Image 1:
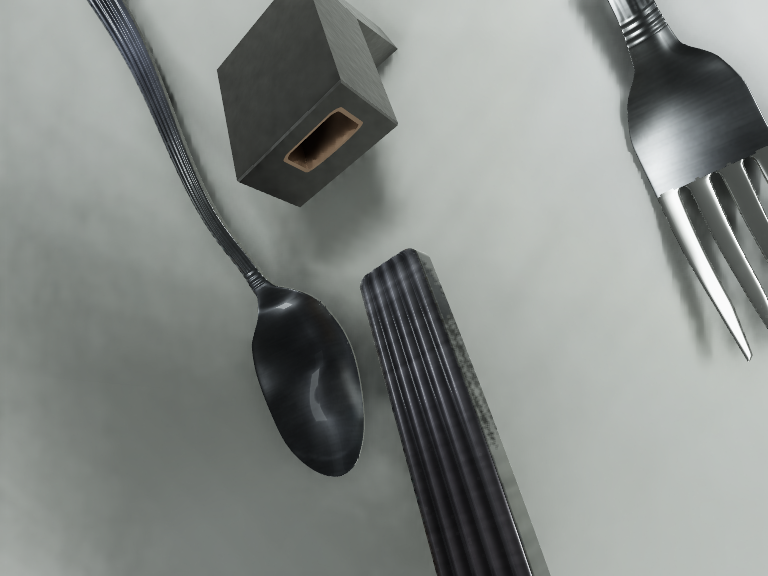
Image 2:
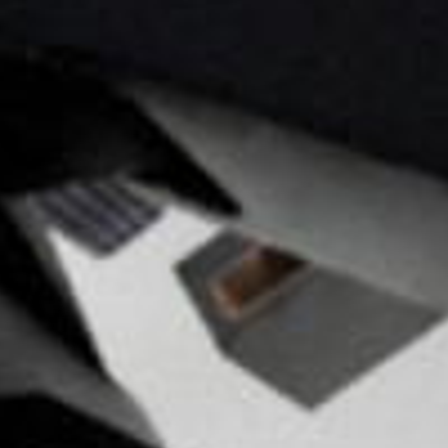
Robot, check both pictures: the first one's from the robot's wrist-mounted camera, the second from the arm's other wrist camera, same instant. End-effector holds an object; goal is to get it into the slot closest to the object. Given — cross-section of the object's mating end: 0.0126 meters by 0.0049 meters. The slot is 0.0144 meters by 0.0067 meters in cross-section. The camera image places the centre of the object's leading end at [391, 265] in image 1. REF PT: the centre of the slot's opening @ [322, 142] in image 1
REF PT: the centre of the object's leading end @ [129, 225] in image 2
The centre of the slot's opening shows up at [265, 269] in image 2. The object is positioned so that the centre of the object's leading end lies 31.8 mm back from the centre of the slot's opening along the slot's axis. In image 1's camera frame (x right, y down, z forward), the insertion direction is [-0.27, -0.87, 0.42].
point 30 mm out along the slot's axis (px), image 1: [362, 276]
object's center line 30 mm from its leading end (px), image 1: [455, 465]
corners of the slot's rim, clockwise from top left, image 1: [285, 157], [336, 109], [361, 126], [310, 170]
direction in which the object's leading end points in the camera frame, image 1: [-0.26, -0.88, 0.40]
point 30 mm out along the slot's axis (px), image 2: [172, 195]
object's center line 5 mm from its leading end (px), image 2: [111, 210]
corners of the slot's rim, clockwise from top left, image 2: [213, 280], [294, 222], [318, 257], [235, 316]
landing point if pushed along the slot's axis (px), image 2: [231, 299]
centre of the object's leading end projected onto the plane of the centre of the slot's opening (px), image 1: [343, 118]
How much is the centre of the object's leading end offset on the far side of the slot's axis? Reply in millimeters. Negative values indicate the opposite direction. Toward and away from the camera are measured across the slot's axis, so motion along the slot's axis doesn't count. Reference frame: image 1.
-4
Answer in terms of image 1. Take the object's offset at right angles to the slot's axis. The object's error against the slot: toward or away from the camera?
Toward
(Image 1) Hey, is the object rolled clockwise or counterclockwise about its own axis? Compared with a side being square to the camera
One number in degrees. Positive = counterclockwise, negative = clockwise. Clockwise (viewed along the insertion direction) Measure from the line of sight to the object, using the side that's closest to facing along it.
32
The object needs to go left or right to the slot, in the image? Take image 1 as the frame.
Left
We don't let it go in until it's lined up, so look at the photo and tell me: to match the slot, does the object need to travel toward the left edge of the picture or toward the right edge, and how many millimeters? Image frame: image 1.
Toward the left edge, 5 mm
